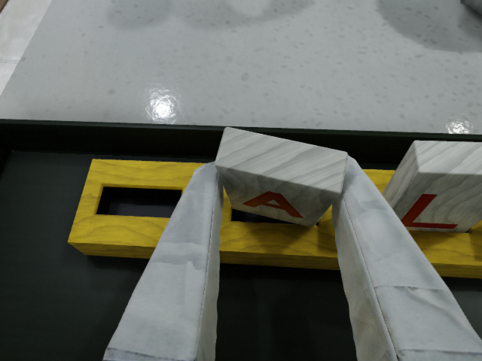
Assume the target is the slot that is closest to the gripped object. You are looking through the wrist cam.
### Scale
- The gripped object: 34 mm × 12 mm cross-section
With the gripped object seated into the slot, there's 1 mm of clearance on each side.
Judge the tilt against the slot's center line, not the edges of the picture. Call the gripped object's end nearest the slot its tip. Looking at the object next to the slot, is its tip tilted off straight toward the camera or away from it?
Its tip is tilted off away from the camera.
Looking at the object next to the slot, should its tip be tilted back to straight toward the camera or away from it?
Its tip should be tilted back toward the camera.
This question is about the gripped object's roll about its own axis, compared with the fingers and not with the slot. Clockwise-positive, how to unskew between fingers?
-14.1°
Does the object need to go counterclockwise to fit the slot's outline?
Yes
